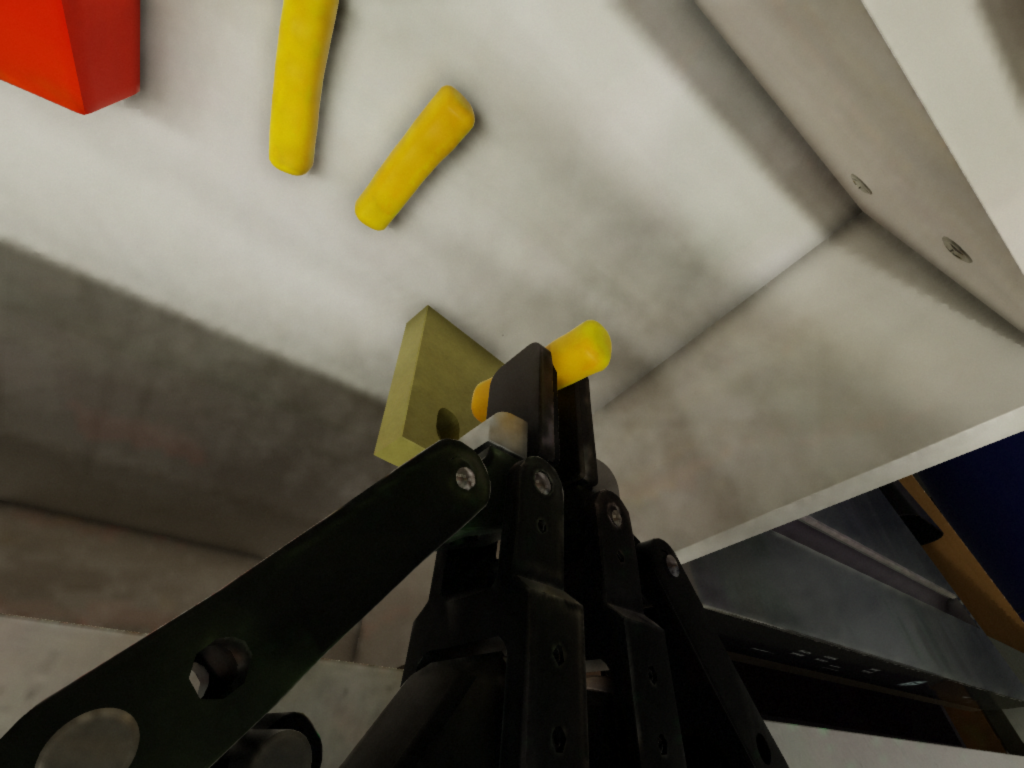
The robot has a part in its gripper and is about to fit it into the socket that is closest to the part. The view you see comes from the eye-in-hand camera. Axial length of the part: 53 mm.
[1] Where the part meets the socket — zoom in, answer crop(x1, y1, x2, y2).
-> crop(320, 220, 630, 530)
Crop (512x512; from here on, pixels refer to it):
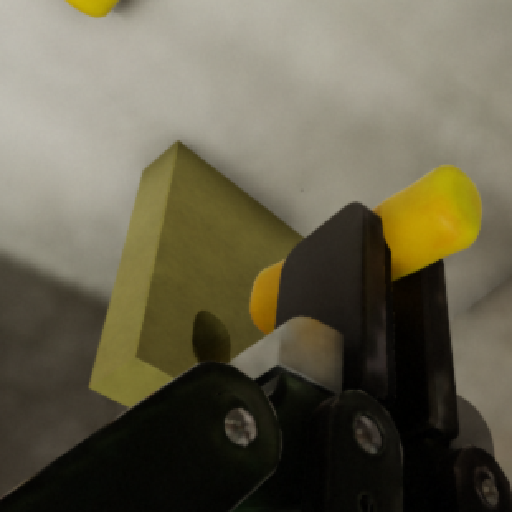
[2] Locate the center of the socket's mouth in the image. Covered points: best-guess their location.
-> (211, 343)
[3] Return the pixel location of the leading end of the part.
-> (263, 307)
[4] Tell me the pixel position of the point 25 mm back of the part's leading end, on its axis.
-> (345, 263)
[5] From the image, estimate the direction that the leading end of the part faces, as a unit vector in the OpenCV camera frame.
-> [-0.65, 0.35, 0.67]
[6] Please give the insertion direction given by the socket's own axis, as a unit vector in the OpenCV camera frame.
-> [-0.74, 0.47, 0.48]
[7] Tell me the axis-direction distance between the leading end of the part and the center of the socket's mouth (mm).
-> 23.9
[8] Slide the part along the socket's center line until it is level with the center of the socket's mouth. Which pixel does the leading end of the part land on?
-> (187, 355)
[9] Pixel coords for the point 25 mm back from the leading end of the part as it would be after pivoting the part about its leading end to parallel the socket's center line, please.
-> (356, 248)
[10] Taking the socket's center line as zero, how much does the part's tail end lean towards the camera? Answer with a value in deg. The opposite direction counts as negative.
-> 13.4
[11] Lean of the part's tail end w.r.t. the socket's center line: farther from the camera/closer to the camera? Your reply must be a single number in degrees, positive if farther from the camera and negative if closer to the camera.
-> -13.4
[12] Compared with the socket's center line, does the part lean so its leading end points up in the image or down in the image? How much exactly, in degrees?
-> 3.1° up
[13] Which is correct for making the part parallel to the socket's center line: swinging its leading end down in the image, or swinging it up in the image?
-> down
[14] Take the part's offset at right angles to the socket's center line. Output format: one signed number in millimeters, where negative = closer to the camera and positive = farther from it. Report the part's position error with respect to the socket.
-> -9.5
